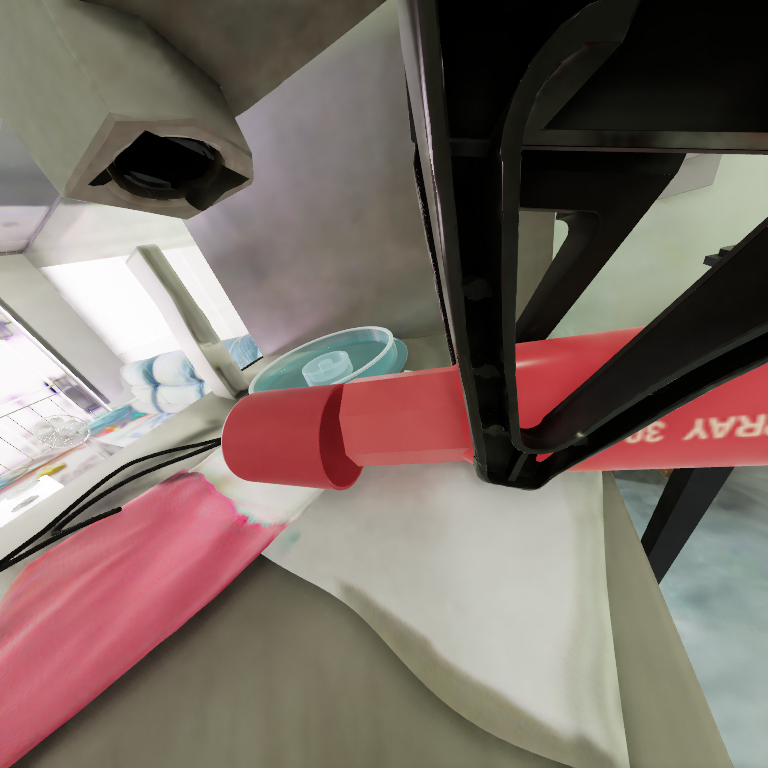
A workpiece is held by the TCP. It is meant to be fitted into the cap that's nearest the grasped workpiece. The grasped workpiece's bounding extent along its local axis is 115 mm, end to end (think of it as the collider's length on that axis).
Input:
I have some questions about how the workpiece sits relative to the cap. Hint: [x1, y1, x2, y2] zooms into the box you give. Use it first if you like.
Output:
[270, 220, 670, 620]
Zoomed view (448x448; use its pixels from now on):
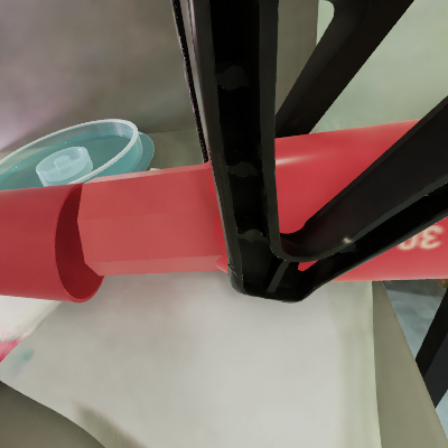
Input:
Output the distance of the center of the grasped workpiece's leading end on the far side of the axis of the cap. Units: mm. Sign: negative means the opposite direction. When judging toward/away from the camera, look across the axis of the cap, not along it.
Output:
0.0
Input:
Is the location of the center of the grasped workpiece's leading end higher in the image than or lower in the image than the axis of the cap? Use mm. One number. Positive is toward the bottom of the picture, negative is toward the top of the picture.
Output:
-4.4
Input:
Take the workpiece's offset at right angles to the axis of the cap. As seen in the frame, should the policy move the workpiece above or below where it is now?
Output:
Below
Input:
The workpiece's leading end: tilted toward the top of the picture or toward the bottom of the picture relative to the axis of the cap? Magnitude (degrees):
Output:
4 deg down
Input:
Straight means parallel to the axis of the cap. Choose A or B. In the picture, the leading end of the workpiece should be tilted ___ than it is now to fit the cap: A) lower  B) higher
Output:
B
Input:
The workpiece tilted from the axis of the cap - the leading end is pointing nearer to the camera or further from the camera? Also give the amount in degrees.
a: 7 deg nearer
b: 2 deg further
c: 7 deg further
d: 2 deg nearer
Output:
a
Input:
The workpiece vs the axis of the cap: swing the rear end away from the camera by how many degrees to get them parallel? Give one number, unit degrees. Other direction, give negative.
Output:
-7
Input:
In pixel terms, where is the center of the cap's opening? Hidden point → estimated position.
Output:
(87, 240)
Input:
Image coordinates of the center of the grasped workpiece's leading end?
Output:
(97, 224)
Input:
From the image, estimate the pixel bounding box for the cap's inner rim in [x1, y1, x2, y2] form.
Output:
[55, 185, 109, 299]
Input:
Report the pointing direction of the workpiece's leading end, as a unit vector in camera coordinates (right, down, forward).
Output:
[-0.97, 0.11, 0.21]
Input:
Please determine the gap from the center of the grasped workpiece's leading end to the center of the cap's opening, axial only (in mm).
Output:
3.0
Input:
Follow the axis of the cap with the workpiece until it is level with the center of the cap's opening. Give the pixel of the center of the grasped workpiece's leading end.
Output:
(87, 224)
